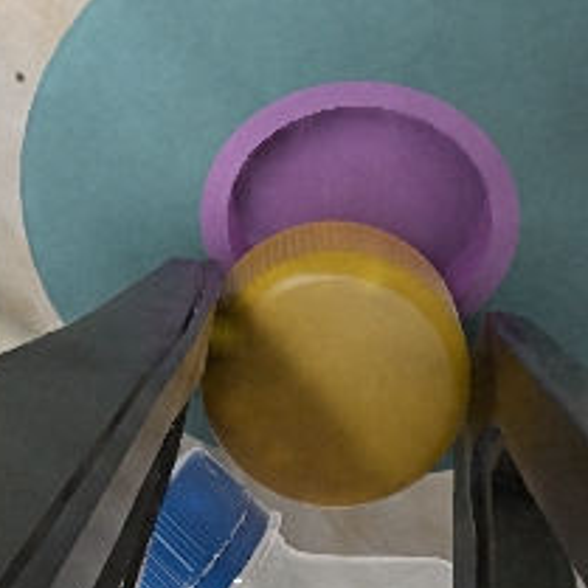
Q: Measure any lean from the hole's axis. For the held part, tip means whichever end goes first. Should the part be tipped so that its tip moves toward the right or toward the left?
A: Its tip should move toward the right.
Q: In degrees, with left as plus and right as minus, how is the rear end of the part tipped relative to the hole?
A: -3°
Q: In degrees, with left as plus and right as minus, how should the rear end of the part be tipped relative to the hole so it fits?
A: +3°
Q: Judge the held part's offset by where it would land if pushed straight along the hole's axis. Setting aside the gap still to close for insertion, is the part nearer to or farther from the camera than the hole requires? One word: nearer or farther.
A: farther
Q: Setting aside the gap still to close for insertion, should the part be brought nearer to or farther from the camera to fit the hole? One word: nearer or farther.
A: nearer
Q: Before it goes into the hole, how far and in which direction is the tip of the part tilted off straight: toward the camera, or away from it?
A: 15° away from the camera
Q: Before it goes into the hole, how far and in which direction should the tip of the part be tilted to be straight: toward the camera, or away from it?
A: 15° toward the camera
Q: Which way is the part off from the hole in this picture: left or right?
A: left
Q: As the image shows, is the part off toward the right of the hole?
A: No
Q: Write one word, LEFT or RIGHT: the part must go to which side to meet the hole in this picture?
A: RIGHT
